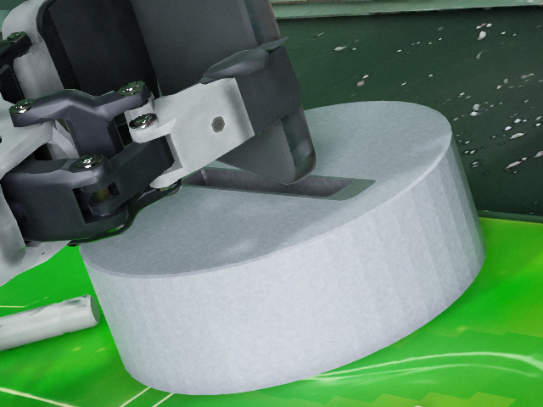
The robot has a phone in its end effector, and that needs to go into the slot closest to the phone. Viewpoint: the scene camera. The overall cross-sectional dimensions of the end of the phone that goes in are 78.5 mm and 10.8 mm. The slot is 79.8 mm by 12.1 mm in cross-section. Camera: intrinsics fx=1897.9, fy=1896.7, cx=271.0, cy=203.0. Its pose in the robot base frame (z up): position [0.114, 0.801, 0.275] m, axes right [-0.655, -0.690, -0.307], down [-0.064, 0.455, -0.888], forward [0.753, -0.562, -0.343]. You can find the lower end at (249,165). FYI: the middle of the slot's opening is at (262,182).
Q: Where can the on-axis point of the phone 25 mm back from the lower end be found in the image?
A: (228,99)

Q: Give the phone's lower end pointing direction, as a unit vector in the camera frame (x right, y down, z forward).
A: [0.28, 0.87, 0.40]

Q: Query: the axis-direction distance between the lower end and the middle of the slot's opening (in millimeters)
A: 6.0

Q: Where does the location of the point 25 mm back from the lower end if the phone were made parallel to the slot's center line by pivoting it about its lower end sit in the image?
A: (226,99)

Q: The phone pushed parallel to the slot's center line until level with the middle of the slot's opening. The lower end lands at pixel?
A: (255,180)

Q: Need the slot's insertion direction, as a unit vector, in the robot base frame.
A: [0.00, 0.00, -1.00]

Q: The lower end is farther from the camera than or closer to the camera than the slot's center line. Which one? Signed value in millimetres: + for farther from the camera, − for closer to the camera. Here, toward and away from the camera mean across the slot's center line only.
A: 4.1

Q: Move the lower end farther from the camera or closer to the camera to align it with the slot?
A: Closer

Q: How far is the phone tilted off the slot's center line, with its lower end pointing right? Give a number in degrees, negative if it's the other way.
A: -1

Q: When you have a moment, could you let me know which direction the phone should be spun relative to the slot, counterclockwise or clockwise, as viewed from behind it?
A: Counterclockwise

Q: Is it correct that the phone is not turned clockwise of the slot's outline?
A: No

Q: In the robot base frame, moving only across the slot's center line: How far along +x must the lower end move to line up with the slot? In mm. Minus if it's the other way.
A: -4.6

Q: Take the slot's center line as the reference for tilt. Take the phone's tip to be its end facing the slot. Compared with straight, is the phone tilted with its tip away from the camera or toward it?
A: It's tilted with its tip away from the camera.

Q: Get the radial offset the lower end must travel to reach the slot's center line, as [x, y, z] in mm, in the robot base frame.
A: [-4.6, 0.5, 0.0]
